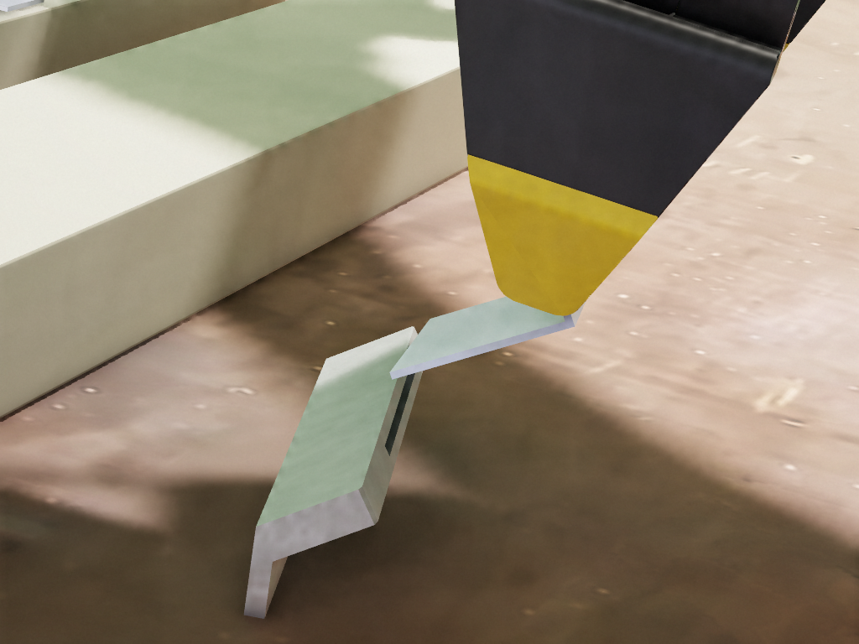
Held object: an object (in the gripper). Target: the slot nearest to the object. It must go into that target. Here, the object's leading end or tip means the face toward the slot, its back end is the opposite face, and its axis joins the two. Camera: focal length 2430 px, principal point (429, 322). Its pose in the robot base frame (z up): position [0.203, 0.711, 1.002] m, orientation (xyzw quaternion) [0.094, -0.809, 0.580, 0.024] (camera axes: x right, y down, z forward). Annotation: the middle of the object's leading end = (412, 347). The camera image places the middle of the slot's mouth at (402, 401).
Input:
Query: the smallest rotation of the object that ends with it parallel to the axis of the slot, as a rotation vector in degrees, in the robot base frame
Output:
[0, 4, 0]
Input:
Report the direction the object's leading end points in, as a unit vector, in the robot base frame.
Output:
[0.88, 0.02, -0.47]
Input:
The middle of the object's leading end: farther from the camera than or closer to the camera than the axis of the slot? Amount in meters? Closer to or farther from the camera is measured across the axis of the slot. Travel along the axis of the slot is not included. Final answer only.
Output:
closer, 0.0078 m
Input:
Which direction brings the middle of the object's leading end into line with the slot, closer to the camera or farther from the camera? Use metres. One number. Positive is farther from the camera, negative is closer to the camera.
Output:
0.0078
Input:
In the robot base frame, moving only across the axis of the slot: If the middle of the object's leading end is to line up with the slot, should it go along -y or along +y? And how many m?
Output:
-y, 0.0050 m
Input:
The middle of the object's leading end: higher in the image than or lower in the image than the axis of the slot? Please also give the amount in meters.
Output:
higher, 0.0098 m
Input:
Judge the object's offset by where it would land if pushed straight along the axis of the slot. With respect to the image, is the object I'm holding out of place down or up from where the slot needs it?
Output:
up
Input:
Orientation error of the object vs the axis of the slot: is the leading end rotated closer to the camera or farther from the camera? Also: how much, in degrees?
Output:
closer, 1.0 degrees
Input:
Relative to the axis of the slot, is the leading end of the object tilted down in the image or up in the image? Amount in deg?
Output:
up, 3.7 degrees
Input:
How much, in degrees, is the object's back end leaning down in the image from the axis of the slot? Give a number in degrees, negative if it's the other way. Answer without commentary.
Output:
3.7
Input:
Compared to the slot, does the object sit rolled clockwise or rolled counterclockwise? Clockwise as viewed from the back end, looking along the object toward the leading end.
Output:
clockwise
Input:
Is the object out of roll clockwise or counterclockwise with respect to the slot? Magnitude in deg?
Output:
clockwise, 7.7 degrees
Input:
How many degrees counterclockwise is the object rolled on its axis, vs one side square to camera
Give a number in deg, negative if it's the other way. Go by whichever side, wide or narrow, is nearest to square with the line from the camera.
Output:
8.5
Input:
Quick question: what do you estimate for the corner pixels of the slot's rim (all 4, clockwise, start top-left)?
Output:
(414, 352), (418, 361), (389, 456), (384, 445)
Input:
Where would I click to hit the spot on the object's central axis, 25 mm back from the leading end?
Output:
(526, 312)
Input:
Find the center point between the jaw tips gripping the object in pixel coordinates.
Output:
(555, 280)
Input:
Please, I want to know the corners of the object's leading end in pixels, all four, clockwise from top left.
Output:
(430, 318), (432, 325), (392, 379), (389, 372)
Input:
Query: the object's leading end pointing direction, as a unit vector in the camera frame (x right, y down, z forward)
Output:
[-0.94, 0.28, 0.19]
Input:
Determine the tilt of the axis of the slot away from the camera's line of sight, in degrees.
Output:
76.7 degrees
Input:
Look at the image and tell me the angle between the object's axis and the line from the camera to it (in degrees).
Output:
78.3 degrees
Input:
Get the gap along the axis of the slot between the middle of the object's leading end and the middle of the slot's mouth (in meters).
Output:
0.0077 m
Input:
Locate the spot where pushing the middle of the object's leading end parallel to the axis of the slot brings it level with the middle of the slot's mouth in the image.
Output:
(378, 360)
